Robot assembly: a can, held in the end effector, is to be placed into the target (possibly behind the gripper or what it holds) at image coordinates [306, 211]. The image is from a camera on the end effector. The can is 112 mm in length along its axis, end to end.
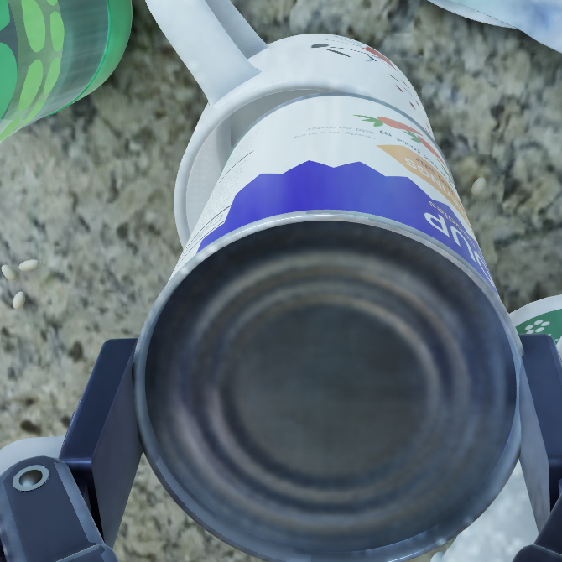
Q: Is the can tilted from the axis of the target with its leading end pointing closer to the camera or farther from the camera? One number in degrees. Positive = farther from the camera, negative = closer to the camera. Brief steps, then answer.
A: Leading end at [335, 209]
50 mm back along its center line: [332, 272]
If it were straight, that would be at [331, 270]
The difference has a component of 1.9 px farther from the camera
At about 3.65 px/mm, that's 1.9 / 3.65 = 0.5 mm
Its back end leans asin(0.5 / 50) = 1° that way, so its leading end points closer to the camera
Answer: -1
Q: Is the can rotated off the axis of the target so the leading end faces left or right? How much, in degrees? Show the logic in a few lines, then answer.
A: Leading end at [335, 209]
50 mm back along its center line: [332, 272]
If it were straight, that would be at [331, 270]
The difference has a component of 1.2 px right
At about 3.9 px/mm, that's 1.2 / 3.9 = 0.3 mm
Its back end leans asin(0.3 / 50) = 0° that way
Answer: 0°
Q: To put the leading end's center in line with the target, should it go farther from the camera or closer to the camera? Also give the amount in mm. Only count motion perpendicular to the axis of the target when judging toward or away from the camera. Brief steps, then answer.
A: Leading end at [335, 209], target at [306, 211]
Gap along the axis ≈ 13.7 mm
Pushed straight in, it lands at [336, 196]
Its miss has a component of 18.0 px closer to the camera
Scale that way ≈ 2.9 px/mm
Offset = 18.0 / 2.9 = 6.2 mm
Answer: Farther, 6.2 mm
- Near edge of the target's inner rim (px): [319, 88]
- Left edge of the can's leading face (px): [216, 196]
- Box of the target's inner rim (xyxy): [184, 89, 431, 323]
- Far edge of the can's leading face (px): [322, 318]
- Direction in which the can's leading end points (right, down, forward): [0.06, -0.24, 0.97]
